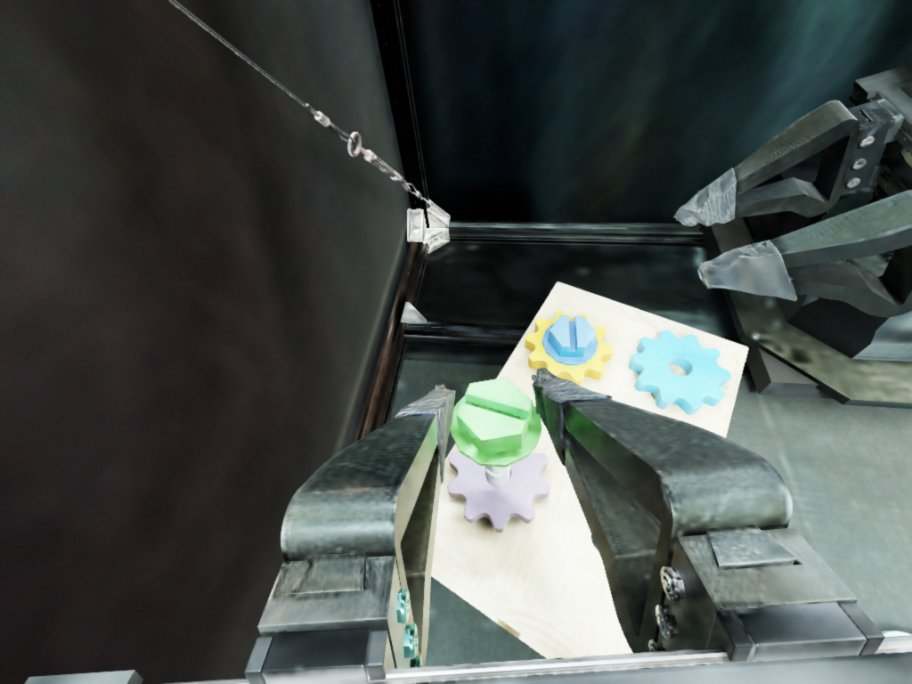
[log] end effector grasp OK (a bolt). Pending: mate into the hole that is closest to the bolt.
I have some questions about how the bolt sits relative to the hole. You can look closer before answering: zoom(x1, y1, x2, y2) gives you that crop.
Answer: zoom(390, 440, 540, 590)
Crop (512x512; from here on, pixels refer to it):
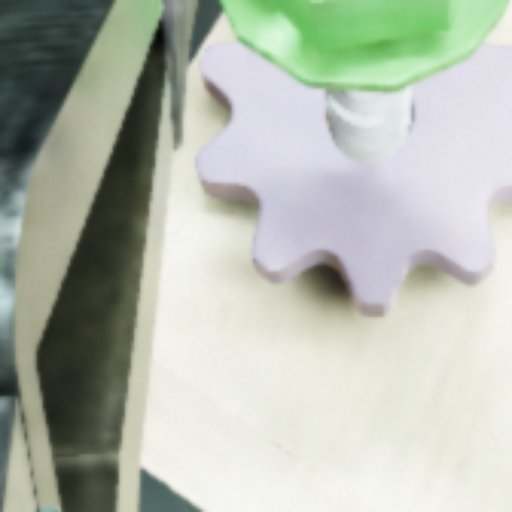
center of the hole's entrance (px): [369, 110]
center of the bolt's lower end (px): [369, 125]
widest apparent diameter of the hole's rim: 90 px
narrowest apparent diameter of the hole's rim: 86 px
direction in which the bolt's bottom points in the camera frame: [0.10, 0.65, 0.75]
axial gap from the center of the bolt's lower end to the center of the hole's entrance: 20.9 mm
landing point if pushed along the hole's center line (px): [369, 171]

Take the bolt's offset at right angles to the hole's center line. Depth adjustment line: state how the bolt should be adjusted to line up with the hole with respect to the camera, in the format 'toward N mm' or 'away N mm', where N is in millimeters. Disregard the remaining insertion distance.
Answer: away 8.9 mm

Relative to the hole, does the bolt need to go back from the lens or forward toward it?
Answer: Back from the lens, 8.9 mm.

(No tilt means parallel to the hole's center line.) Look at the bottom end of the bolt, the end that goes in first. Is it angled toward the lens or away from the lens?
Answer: toward

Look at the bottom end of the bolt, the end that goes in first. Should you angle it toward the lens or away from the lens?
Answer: away

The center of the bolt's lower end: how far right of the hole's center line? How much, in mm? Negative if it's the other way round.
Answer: -0.1
